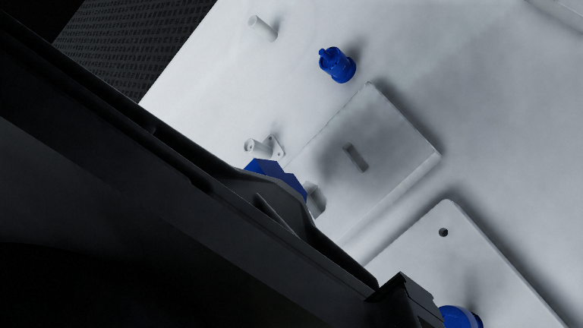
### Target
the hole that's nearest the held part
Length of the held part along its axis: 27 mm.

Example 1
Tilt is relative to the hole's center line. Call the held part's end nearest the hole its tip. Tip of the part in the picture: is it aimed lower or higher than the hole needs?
higher

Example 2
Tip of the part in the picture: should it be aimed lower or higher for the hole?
lower

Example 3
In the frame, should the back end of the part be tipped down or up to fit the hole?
up

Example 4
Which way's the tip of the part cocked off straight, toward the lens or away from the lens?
Away

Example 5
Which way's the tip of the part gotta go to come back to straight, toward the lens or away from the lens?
Toward
